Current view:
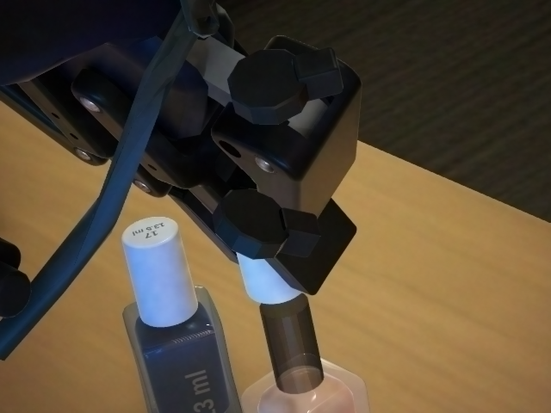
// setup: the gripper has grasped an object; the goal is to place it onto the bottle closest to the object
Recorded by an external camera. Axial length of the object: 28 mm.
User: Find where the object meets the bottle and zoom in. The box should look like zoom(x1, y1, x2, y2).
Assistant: zoom(220, 230, 330, 340)
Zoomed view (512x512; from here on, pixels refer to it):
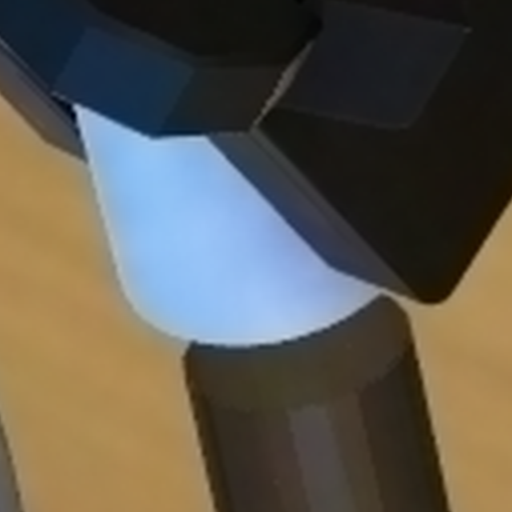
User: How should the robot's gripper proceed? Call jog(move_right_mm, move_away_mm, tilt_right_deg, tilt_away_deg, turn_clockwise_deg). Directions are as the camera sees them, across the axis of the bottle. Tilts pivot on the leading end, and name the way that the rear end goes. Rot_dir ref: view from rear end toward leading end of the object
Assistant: jog(0.3, 0.4, 2, 7, 0)
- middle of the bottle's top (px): (296, 345)
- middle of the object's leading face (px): (269, 247)
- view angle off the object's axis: 51 degrees
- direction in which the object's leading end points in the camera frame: [0.20, 0.77, 0.60]
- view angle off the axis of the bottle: 57 degrees
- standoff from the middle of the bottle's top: 7.1 mm
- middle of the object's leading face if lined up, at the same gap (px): (274, 242)
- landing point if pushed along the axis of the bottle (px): (292, 349)
